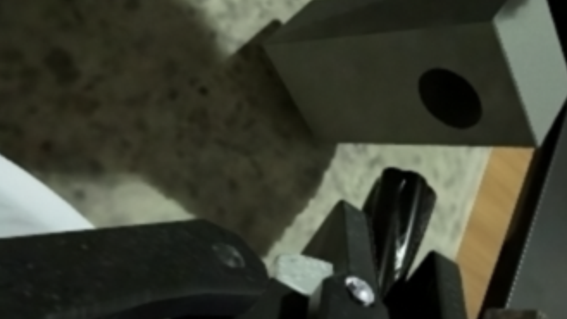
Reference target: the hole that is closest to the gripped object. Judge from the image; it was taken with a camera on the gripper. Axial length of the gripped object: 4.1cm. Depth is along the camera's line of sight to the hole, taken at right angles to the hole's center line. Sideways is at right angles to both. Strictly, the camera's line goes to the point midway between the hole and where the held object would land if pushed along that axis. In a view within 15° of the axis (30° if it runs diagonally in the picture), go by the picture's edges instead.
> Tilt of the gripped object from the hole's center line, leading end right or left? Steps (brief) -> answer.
Leading end at (406, 187)
20 mm back along its center line: (380, 253)
If it were straight, that would be at (364, 247)
The difference has a component of 16.6 px right
At about 4.45 px/mm, that's 16.6 / 4.45 = 3.7 mm
Its tail end leans asin(3.7 / 20) = 11° that way, so its leading end points left
Answer: Left

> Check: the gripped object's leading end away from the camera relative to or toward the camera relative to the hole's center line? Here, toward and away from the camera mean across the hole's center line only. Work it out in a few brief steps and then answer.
Leading end at (406, 187), hole at (449, 99)
Gap along the axis ≈ 20.8 mm
Pushed straight in, it lands at (444, 133)
Its miss has a component of 30.8 px away from the camera
Scale that way ≈ 2.57 px/mm
Offset = 30.8 / 2.57 = 12.0 mm
Answer: Away

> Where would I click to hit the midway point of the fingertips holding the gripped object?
(376, 272)

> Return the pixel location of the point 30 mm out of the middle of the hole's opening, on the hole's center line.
(390, 179)

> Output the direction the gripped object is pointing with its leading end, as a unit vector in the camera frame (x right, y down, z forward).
[0.29, -0.69, 0.67]

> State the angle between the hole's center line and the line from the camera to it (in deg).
47°
